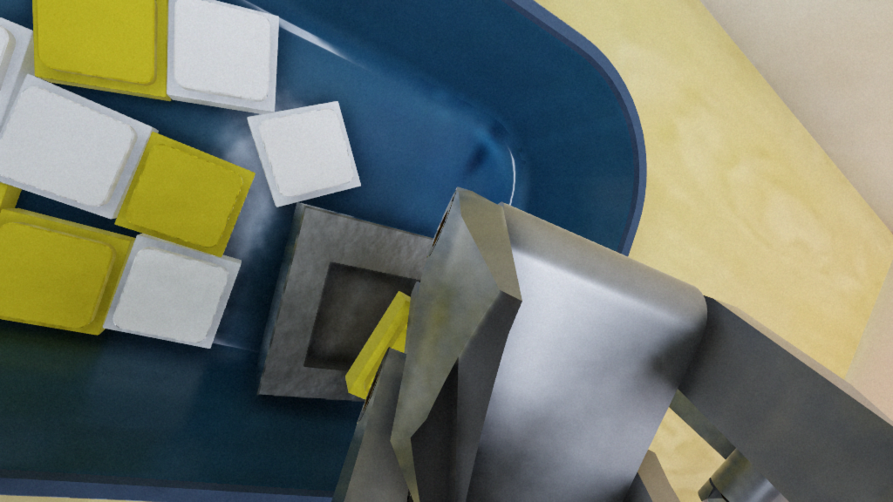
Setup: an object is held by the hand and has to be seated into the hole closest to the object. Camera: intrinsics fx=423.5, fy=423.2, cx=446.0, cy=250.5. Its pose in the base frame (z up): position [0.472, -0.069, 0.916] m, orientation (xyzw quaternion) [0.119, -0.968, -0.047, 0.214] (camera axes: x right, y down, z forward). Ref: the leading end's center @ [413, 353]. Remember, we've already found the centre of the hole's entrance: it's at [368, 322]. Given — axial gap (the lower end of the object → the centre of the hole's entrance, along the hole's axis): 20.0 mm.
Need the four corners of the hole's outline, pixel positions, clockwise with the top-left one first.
[329, 261], [428, 281], [403, 376], [303, 366]

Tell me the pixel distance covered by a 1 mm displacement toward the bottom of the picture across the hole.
2.7

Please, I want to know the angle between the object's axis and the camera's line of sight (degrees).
30°

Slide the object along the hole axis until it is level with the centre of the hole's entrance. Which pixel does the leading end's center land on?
[394, 333]

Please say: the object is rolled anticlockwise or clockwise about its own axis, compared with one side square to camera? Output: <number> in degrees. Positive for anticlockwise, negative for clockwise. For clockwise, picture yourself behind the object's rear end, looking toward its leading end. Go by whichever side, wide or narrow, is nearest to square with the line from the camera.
31

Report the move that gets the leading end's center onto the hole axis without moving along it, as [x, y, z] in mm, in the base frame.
[10.5, -2.7, 0.0]

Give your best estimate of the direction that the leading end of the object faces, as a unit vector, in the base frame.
[-0.07, -0.09, -0.99]

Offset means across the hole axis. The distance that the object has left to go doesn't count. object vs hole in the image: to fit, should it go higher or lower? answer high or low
high

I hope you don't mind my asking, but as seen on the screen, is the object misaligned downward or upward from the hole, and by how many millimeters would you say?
Downward, 5.5 mm

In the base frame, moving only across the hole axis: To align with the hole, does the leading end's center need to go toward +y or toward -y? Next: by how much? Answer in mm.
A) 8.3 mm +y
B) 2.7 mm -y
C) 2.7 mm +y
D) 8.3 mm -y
B

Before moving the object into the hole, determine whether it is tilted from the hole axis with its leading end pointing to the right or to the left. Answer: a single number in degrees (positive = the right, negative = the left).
5

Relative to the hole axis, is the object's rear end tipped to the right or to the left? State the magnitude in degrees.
left, 5°

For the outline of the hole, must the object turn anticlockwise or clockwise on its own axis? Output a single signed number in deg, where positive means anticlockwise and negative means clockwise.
16

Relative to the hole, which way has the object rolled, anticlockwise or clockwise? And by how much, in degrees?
clockwise, 16°

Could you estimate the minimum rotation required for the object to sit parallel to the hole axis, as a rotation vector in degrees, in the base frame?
[5, -4, 0]

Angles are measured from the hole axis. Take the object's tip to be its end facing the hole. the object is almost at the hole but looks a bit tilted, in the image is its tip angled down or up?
its tip is angled up.

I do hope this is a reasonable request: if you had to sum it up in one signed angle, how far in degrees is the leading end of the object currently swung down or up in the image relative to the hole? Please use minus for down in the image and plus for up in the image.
+4°
